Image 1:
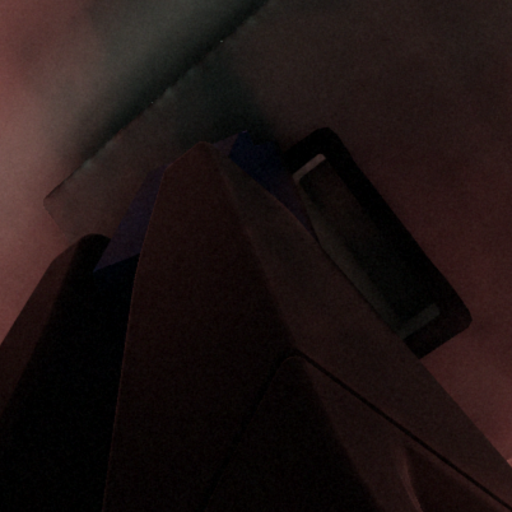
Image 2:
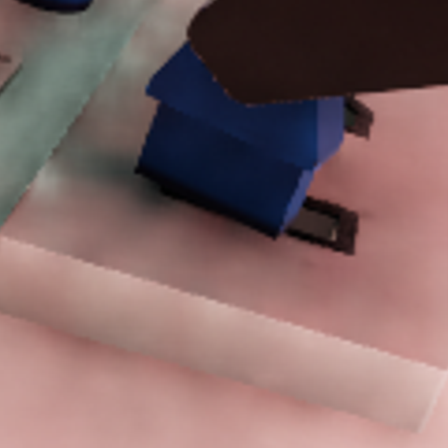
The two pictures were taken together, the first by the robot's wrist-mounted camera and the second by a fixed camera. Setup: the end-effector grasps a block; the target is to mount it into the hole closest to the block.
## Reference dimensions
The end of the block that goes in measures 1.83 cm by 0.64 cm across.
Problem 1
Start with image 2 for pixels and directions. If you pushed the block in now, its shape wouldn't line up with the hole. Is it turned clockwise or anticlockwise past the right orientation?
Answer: It's turned clockwise past it.
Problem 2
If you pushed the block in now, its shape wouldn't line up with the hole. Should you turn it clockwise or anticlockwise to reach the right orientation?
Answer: Turn it anticlockwise.
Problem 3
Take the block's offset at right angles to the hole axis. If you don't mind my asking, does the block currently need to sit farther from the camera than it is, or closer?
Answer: farther
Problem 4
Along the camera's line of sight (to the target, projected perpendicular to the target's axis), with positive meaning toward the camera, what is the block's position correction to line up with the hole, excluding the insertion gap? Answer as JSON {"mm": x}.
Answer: {"mm": -4.3}
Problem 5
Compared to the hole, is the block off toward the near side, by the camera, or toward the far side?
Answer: Toward the near side, 4.3 mm.
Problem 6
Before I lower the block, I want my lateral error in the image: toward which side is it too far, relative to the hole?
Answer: The left.
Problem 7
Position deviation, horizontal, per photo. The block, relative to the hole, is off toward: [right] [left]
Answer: Left
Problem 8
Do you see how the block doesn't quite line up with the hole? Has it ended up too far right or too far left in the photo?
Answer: It's ended up too far left.
